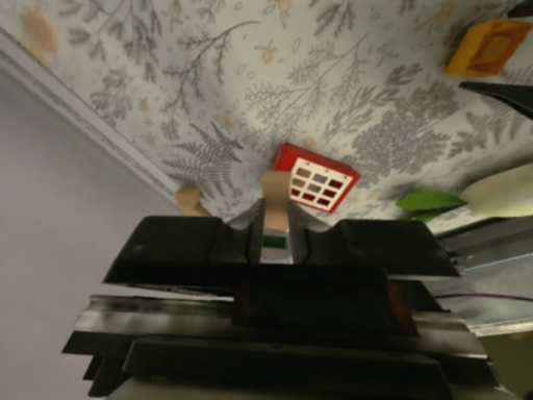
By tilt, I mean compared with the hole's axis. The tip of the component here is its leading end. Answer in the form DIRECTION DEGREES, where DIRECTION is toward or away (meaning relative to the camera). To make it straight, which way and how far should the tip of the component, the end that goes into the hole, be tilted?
toward 15
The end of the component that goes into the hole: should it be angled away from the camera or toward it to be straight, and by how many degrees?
Toward the camera, 15°
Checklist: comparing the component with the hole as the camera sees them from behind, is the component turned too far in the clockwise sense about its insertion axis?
Yes
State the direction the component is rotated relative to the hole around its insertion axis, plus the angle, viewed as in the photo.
clockwise, 10°
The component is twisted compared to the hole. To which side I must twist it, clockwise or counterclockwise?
Counterclockwise
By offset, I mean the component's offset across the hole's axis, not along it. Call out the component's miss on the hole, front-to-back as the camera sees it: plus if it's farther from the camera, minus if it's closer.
-4.7 mm
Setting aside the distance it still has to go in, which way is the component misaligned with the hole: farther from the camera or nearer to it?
Nearer
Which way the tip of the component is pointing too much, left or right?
It points too much to the right.
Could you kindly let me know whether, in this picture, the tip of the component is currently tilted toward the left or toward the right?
The tip is tilted toward the right.
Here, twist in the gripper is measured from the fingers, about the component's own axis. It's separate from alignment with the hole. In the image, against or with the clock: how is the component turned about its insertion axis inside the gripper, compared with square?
with the clock
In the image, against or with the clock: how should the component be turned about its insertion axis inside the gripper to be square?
against the clock
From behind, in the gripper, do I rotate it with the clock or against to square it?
against
